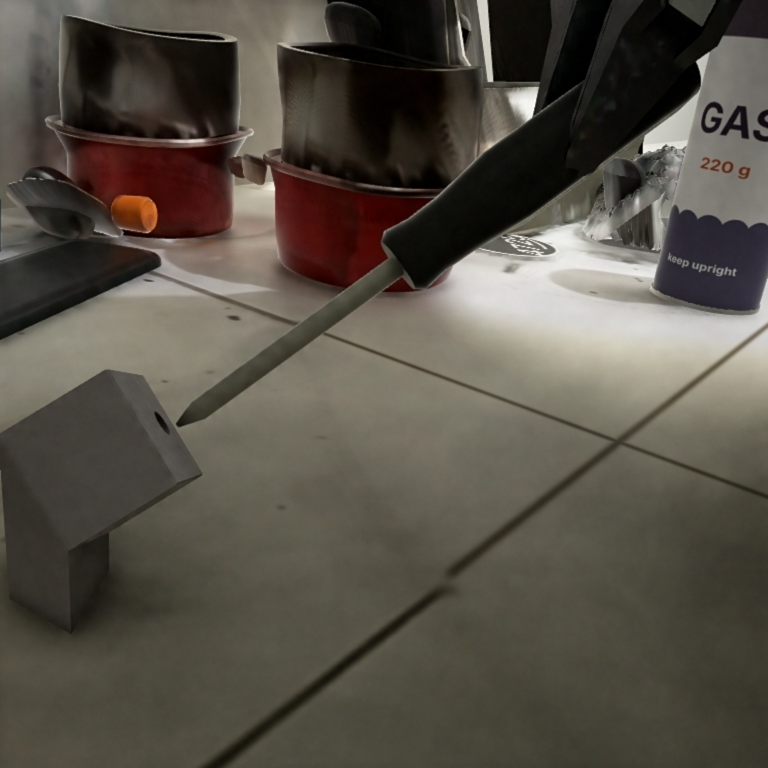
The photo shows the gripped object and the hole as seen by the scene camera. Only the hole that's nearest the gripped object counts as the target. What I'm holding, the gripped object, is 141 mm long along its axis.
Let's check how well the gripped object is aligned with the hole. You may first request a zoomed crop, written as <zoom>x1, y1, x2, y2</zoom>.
<zoom>100, 310, 310, 520</zoom>
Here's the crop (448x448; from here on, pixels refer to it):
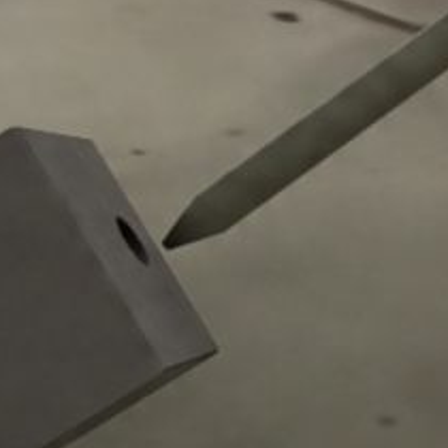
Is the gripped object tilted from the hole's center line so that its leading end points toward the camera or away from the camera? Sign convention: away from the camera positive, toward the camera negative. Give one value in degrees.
1
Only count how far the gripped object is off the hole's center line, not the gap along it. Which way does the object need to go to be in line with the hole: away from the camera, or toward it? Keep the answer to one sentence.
It needs to go away from the camera.
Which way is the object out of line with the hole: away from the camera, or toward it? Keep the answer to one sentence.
It is out of line toward the camera.
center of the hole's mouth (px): [132, 241]
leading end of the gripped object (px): [164, 246]
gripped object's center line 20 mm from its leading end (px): [318, 135]
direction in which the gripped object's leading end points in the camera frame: [-0.81, 0.59, -0.01]
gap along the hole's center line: 3.0 mm
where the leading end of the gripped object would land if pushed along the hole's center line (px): [140, 261]
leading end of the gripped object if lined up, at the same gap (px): [157, 226]
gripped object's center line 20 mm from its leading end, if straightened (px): [327, 147]
